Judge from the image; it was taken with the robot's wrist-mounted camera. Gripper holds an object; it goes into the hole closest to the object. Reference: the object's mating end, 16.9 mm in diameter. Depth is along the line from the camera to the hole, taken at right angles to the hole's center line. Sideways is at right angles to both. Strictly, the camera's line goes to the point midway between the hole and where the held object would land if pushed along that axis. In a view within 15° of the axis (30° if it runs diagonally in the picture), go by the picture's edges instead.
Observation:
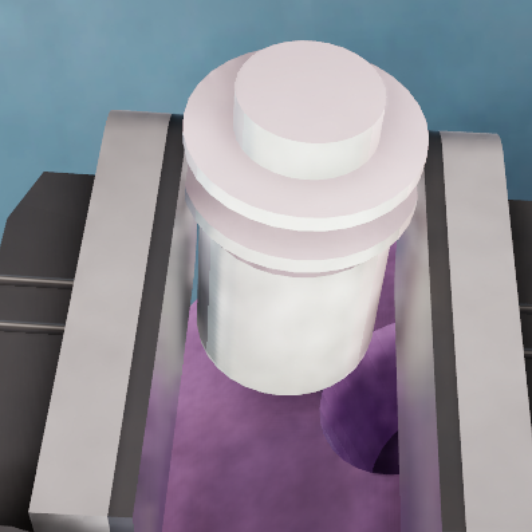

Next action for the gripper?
Swing the object's tail end 21.9° left and 12.5° to the far side, pivoting on its leading end. Move the object 7.5 mm right and 6.2 mm to the near side. Then push it straight in.

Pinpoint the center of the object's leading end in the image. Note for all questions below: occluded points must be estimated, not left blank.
x=284, y=330

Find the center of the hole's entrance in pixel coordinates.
x=406, y=392

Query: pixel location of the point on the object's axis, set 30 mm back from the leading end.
x=309, y=104

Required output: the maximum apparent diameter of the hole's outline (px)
185 px

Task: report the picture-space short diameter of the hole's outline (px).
146 px

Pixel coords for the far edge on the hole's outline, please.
x=371, y=332

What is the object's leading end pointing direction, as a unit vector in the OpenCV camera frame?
[-0.11, 0.69, 0.72]
